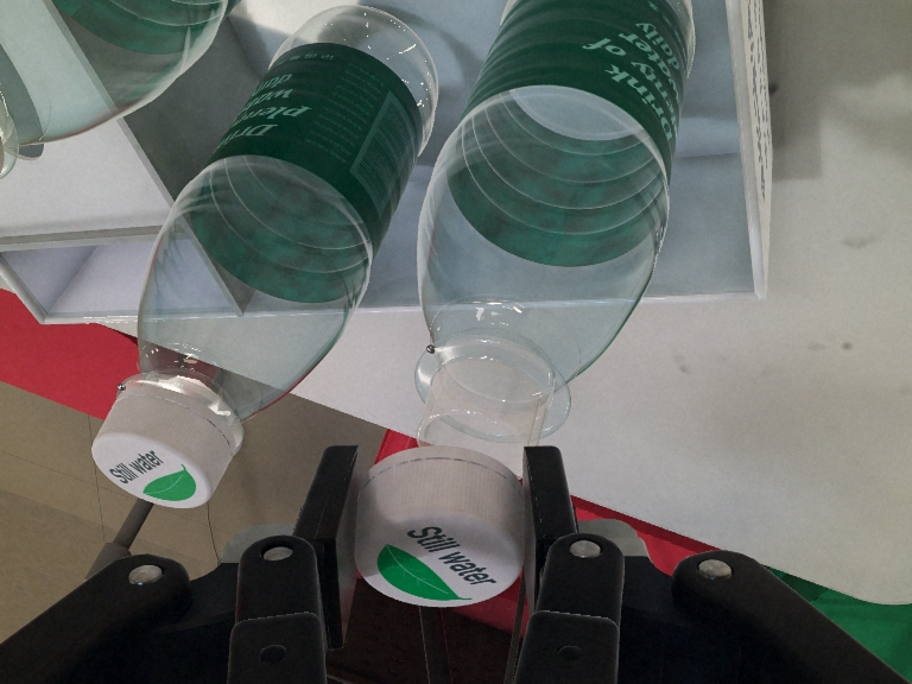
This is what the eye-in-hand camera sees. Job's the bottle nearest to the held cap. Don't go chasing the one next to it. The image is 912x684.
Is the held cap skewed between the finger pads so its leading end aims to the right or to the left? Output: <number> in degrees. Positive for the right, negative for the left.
1
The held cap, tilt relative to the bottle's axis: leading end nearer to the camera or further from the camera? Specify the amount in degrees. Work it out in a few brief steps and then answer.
Leading end at [441, 498]
10 mm back along its center line: [439, 540]
If it were straight, that would be at [427, 541]
The difference has a component of 2.9 px nearer to the camera
At about 2.54 px/mm, that's 2.9 / 2.54 = 1.1 mm
Its tail end leans asin(1.1 / 10) = 6° that way, so its leading end points further from the camera
=> 6° further
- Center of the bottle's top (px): [473, 450]
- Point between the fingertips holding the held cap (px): [441, 485]
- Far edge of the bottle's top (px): [463, 482]
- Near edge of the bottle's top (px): [485, 415]
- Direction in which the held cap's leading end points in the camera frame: [0.02, -0.69, 0.72]
